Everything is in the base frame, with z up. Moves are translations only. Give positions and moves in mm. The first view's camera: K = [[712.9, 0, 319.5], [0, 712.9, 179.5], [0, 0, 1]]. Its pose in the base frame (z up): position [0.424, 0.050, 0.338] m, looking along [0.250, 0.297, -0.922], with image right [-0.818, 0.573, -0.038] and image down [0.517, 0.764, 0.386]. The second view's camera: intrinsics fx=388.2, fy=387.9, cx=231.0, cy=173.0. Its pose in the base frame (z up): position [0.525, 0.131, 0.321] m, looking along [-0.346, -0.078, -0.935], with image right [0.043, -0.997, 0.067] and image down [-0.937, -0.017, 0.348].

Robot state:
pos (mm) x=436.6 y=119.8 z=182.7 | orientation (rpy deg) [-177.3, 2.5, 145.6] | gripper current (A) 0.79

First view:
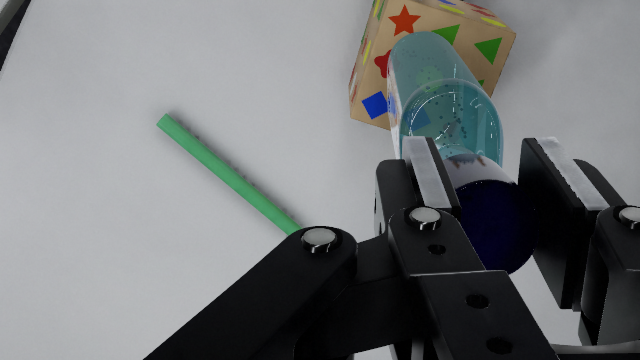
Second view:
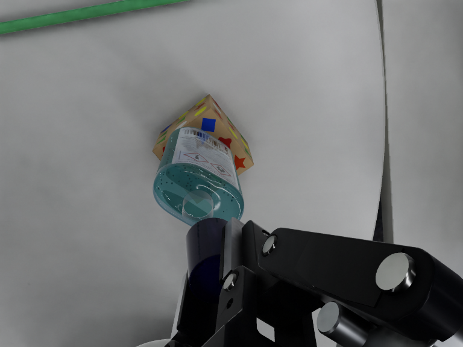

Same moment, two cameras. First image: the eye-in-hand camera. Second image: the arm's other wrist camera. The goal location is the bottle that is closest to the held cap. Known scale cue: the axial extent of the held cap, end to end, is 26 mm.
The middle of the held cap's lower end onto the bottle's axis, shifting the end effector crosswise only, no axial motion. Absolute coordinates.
x=438.0 y=126.3 z=182.7
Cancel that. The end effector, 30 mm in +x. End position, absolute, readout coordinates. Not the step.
x=466.6 y=119.8 z=182.7
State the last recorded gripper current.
0.79 A
